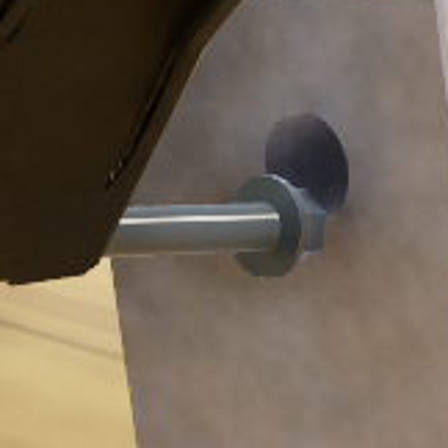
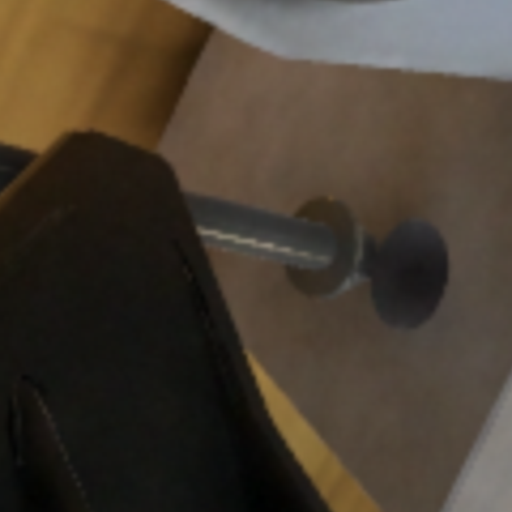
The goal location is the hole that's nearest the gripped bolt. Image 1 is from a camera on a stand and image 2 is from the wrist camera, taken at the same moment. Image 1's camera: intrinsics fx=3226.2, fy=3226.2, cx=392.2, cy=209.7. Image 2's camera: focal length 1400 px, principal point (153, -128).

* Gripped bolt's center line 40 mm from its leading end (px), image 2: (74, 188)
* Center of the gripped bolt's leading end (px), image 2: (355, 255)
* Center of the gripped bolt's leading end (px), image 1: (304, 225)
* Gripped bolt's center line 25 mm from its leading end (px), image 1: (125, 232)
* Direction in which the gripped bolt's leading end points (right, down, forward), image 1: [0.67, -0.02, 0.74]
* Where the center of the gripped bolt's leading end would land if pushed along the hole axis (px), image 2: (374, 262)
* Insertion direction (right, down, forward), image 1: [0.66, -0.21, 0.72]
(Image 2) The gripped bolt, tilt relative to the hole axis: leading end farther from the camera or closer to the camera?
Farther
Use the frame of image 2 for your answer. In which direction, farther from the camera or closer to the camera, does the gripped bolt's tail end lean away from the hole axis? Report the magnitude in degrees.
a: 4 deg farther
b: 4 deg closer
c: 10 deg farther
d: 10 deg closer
d
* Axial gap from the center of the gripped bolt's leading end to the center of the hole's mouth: 2.9 mm
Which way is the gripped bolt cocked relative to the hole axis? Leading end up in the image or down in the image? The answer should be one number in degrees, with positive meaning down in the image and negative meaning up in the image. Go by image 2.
-3
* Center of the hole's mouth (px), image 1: (306, 166)
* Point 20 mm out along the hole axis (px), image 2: (261, 226)
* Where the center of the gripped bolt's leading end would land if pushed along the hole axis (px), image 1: (323, 219)
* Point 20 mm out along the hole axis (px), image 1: (168, 207)
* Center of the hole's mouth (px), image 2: (408, 274)
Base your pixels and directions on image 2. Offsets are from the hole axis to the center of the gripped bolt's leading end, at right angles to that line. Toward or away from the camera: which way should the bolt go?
Toward the camera
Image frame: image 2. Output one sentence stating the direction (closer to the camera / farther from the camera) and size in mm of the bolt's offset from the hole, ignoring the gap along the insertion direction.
The bolt is 5.7 mm farther from the camera.
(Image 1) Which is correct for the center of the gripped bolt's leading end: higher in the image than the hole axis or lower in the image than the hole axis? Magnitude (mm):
Lower, 5.7 mm
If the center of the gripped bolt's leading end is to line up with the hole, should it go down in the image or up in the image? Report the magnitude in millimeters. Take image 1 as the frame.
Up, 5.7 mm
